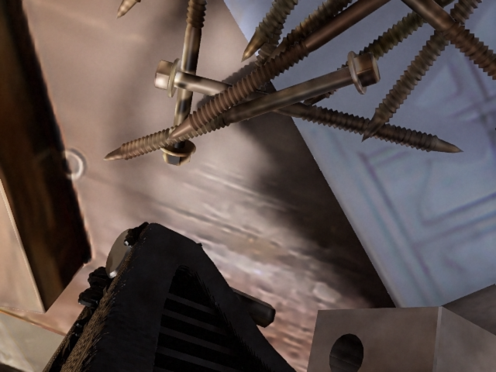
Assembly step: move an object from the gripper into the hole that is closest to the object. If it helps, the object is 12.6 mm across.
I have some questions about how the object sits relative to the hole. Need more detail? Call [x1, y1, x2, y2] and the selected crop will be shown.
[190, 172, 390, 372]
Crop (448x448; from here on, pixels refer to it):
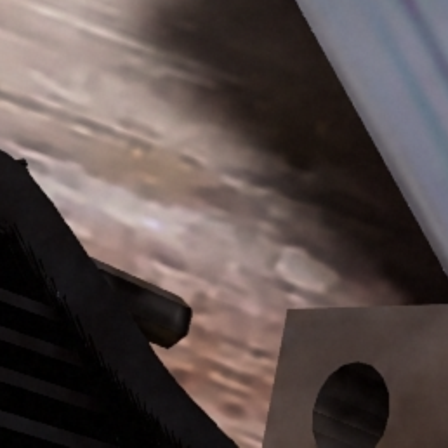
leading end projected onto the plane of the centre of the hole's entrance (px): (346,394)
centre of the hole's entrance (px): (349,412)

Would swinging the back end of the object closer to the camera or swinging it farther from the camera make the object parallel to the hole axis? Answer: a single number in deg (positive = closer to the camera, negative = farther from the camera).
2.1

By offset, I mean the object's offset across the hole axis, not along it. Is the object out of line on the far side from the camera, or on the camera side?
On the far side from the camera, 2 mm.

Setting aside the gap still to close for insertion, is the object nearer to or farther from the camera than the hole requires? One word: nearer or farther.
farther
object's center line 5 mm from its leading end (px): (147,311)
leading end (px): (179,324)
